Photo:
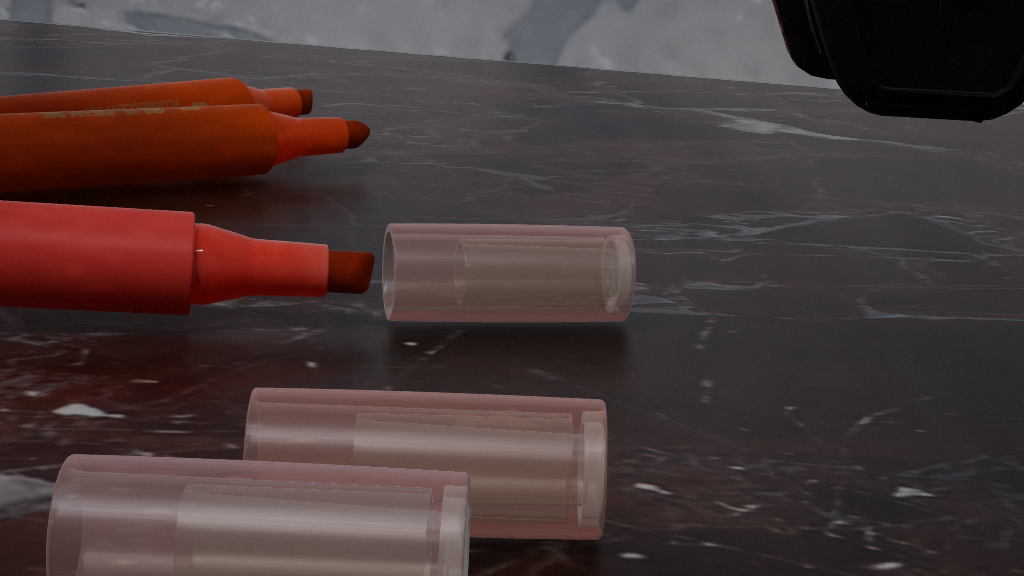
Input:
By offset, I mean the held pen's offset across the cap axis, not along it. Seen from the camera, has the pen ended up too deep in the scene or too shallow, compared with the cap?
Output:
Too shallow
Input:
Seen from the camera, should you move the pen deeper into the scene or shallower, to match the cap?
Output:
Deeper
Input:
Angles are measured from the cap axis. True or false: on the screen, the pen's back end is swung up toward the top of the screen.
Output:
True
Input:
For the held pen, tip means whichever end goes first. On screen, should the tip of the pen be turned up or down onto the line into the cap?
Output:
up
